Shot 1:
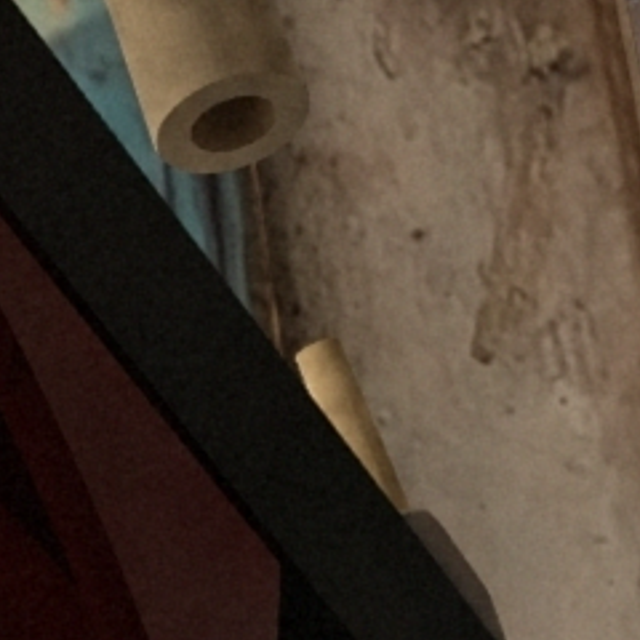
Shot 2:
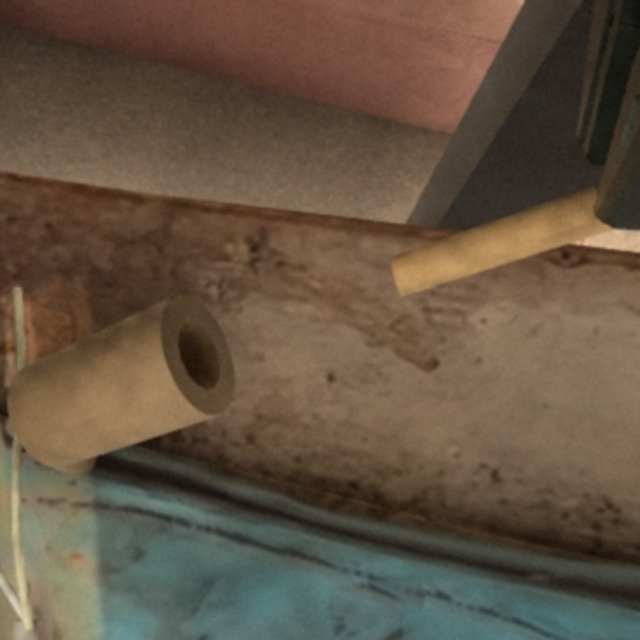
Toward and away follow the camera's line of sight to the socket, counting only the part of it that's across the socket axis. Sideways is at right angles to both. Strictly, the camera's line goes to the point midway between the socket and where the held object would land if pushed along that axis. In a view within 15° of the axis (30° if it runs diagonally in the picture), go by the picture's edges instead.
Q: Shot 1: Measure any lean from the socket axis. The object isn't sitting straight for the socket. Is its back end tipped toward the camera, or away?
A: Away

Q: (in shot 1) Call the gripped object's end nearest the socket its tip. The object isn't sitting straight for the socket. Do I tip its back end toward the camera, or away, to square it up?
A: Toward

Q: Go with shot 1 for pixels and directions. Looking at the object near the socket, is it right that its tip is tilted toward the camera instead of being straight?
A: Yes
